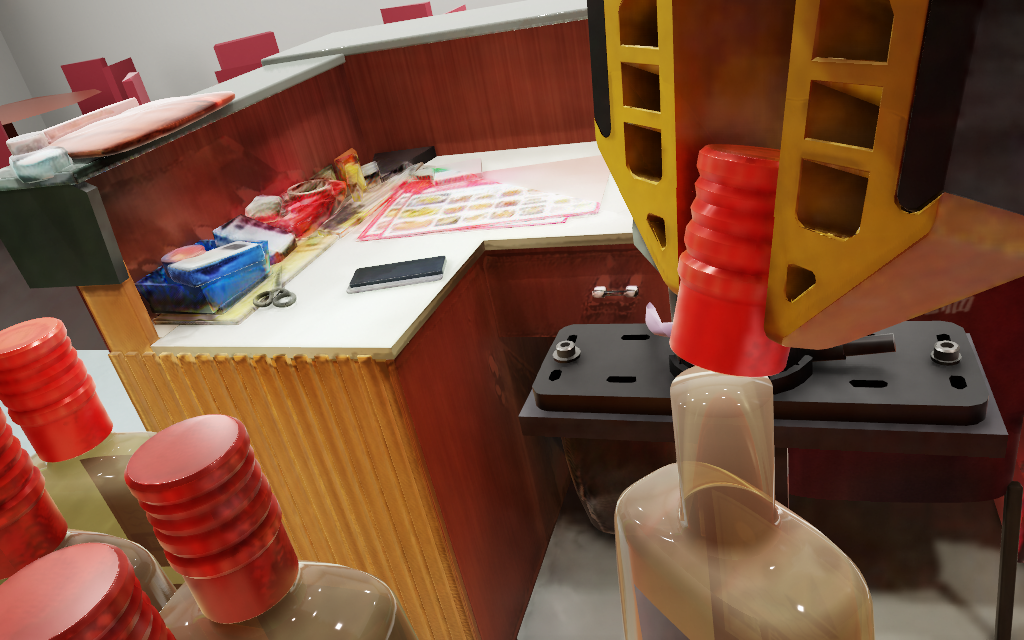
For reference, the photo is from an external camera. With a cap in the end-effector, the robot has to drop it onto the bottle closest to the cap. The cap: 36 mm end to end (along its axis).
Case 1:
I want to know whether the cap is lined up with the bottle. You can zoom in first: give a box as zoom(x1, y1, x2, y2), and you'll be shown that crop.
zoom(550, 130, 980, 560)
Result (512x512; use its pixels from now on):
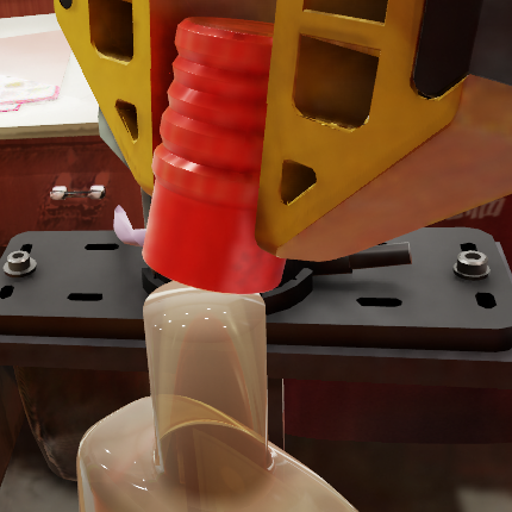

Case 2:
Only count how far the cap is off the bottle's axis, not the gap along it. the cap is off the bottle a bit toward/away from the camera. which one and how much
away, 1 mm

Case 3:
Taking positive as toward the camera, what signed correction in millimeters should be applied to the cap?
+1 mm

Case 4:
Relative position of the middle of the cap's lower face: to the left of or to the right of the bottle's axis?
right

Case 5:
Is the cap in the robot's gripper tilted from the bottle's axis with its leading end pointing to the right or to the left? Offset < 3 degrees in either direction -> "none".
left

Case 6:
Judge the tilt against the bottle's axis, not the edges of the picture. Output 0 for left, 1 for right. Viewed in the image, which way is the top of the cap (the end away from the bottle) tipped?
1

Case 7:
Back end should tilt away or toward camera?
toward

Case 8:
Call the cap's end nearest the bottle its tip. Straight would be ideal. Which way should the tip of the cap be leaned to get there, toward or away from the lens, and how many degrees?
Away from the lens, 12°
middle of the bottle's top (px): (202, 307)
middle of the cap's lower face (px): (209, 268)
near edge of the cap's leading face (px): (215, 294)
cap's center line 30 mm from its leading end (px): (250, 74)
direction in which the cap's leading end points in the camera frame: [-0.10, 0.94, 0.34]
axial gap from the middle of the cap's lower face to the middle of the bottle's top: 6 mm
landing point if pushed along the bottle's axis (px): (211, 302)
